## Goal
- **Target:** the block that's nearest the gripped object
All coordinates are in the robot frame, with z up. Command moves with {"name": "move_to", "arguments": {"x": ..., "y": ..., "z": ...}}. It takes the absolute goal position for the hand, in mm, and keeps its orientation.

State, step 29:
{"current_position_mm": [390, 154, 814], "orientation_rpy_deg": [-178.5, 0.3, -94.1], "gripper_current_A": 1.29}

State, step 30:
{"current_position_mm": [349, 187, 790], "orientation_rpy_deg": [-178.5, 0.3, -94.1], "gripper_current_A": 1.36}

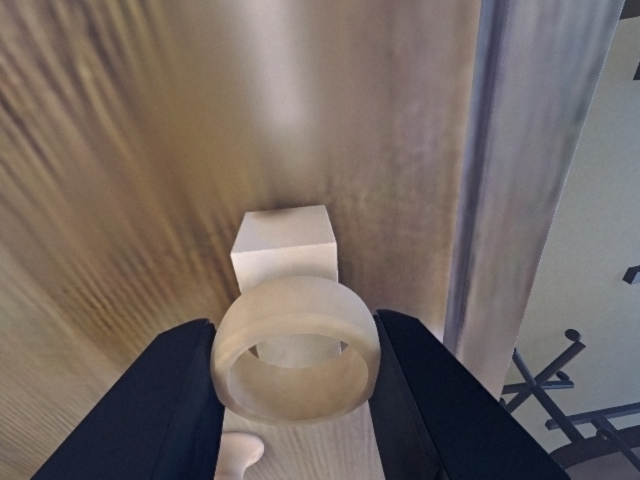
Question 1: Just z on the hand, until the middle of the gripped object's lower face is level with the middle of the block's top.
{"name": "move_to", "arguments": {"x": 349, "y": 187, "z": 780}}

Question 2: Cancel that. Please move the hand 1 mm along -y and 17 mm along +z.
{"name": "move_to", "arguments": {"x": 349, "y": 186, "z": 807}}
